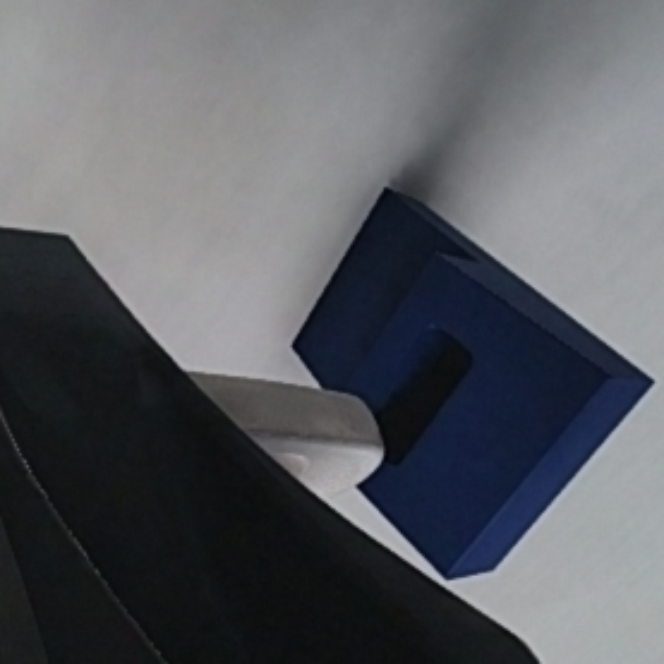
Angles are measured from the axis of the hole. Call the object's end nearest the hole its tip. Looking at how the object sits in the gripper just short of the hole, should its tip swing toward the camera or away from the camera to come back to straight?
Its tip should swing 3° away from the camera.
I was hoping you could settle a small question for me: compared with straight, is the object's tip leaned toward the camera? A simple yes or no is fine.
Yes
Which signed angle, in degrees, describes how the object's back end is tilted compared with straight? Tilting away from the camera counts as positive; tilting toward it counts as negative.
+3°
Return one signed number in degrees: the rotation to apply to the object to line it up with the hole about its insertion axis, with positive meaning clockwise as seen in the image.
-20
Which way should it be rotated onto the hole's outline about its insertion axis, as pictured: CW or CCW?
CCW
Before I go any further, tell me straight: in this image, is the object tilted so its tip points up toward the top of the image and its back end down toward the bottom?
No
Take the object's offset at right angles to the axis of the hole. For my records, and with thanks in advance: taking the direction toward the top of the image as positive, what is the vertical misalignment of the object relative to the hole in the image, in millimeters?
-10.7 mm
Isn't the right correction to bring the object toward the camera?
Yes
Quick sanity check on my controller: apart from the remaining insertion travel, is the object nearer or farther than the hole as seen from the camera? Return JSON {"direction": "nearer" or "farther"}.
{"direction": "farther"}
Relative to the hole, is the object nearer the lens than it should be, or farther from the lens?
Farther
